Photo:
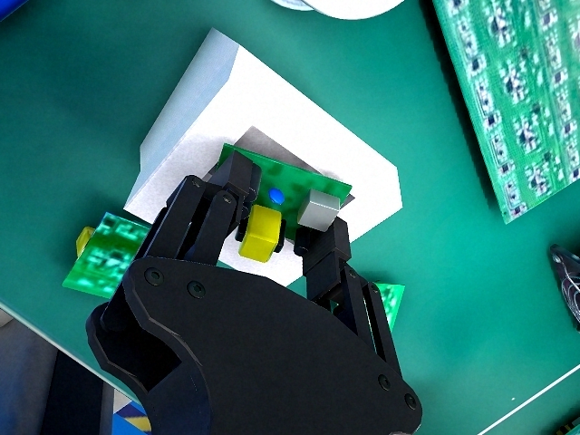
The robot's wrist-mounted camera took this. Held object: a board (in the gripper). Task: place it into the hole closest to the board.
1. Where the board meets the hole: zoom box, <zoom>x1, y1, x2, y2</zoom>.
<zoom>130, 20, 430, 320</zoom>
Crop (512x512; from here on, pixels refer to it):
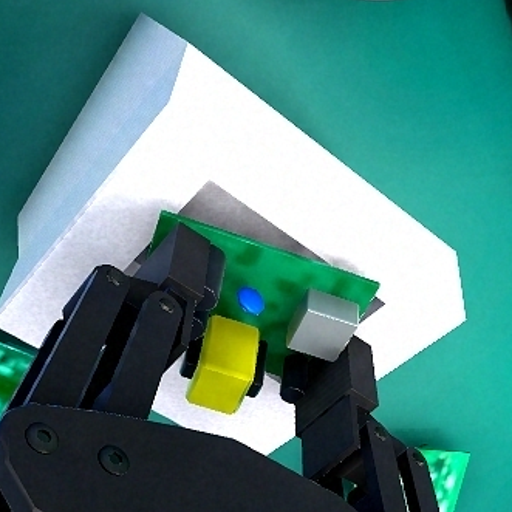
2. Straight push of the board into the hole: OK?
No. Turn the board 20 degrees clockwise, as seen from its rear end. Then push it straight in.
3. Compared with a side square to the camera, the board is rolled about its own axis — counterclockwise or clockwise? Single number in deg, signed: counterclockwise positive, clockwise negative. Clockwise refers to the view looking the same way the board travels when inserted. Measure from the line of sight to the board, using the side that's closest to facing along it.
-11
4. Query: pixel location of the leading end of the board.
(247, 304)
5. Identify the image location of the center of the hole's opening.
(248, 293)
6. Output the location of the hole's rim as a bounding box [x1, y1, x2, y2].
[112, 179, 386, 383]
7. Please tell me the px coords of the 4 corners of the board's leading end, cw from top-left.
(161, 208), (380, 282), (317, 384), (125, 325)
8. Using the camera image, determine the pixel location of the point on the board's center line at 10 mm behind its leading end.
(241, 336)
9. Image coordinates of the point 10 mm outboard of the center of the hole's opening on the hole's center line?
(244, 324)
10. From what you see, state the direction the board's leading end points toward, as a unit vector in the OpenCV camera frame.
[0.09, -0.71, 0.70]
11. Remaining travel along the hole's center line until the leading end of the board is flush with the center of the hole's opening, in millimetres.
4.2 mm
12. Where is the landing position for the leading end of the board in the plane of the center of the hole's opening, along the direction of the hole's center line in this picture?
(248, 291)
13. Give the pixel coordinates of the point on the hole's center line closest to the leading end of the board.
(247, 306)
